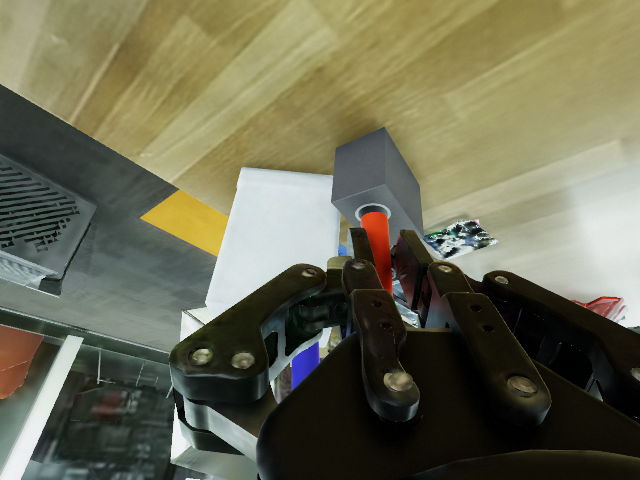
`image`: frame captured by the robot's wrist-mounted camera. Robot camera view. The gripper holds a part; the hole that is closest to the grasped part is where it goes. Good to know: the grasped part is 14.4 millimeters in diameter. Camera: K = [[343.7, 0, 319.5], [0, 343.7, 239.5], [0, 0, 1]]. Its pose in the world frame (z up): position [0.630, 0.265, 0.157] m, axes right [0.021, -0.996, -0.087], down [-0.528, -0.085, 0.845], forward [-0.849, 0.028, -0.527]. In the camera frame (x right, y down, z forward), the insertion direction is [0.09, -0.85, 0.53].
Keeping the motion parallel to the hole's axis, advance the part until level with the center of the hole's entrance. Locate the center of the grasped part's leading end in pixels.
(374, 210)
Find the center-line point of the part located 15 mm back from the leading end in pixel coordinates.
(375, 243)
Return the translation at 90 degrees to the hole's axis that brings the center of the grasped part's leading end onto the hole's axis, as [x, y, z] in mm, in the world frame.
[-3.7, 0.2, 0.0]
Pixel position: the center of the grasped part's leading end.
(374, 219)
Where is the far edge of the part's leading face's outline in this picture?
(374, 226)
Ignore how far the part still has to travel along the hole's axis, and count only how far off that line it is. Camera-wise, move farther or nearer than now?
Farther
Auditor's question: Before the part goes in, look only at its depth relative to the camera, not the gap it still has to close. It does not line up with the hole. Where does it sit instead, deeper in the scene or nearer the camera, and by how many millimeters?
Nearer the camera, 3.6 mm
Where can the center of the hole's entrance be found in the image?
(372, 214)
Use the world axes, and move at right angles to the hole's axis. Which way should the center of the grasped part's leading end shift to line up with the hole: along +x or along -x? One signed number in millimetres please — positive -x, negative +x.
3.7
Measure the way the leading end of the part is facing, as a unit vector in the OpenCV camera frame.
[0.04, -0.86, 0.51]
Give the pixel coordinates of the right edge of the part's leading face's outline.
(387, 218)
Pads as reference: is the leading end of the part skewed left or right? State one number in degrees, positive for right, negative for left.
0
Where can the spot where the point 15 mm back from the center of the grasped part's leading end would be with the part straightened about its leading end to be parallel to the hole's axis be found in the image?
(374, 243)
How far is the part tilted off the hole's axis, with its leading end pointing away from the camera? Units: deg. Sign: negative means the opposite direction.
-1
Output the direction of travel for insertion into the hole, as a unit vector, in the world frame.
[0.00, 0.00, -1.00]
